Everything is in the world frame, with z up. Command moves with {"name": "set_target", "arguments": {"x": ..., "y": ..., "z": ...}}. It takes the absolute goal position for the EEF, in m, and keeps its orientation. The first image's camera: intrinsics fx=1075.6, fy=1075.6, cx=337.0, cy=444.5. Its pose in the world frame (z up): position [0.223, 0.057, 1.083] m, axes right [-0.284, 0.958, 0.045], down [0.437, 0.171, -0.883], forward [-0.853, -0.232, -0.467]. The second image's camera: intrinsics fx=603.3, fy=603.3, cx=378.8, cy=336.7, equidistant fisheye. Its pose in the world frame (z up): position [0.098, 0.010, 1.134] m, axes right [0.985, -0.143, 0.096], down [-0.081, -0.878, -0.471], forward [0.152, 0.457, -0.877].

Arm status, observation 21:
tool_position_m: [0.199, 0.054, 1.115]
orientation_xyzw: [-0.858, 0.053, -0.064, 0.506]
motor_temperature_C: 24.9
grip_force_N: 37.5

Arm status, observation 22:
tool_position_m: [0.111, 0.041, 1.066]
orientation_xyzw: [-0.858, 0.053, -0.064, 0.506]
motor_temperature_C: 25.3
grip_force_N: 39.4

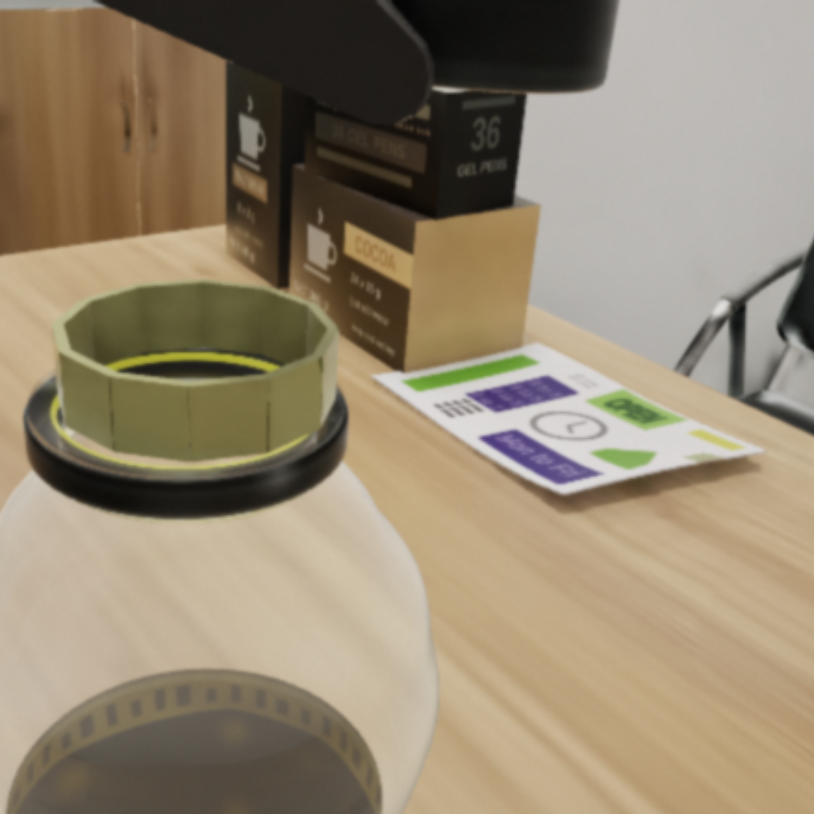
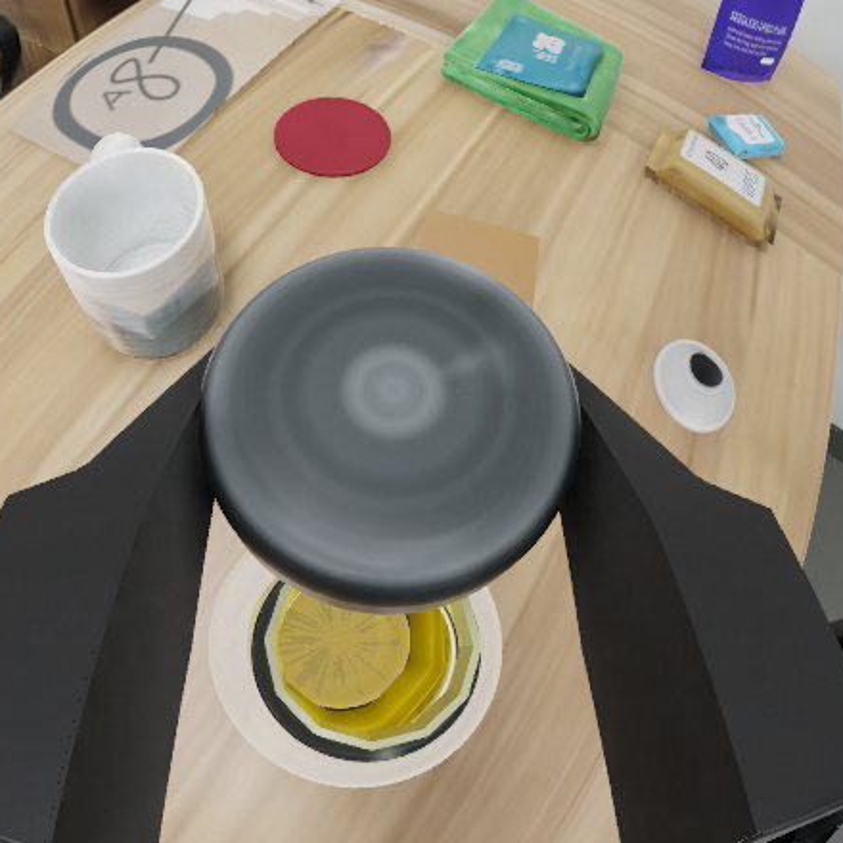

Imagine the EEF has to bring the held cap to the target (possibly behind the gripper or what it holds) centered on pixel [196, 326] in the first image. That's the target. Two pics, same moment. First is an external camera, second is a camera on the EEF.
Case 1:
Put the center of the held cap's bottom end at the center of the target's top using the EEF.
{"name": "set_target", "arguments": {"x": 0.109, "y": 0.017, "z": 1.032}}
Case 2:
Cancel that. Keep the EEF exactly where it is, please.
{"name": "set_target", "arguments": {"x": 0.111, "y": 0.041, "z": 1.066}}
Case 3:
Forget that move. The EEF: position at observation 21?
[0.199, 0.054, 1.115]
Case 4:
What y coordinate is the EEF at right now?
0.041 m
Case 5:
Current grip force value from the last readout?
39.4 N
